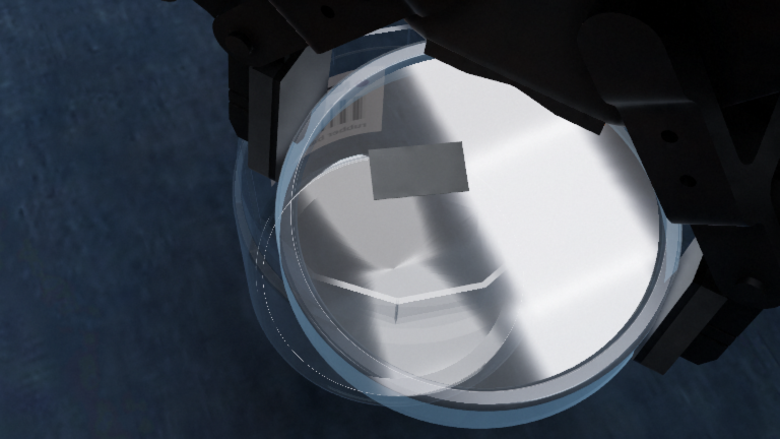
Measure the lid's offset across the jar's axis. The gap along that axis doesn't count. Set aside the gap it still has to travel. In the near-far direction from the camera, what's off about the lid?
It's too near the camera.

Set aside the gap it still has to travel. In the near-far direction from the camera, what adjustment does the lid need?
Move it farther from the camera.

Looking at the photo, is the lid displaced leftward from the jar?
No

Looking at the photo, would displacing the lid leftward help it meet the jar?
Yes

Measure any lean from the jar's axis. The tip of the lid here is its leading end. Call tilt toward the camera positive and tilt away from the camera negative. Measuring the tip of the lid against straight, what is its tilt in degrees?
-5°

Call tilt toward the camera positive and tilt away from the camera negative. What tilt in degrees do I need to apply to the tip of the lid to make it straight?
+5°

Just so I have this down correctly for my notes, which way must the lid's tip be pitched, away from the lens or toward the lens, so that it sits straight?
Toward
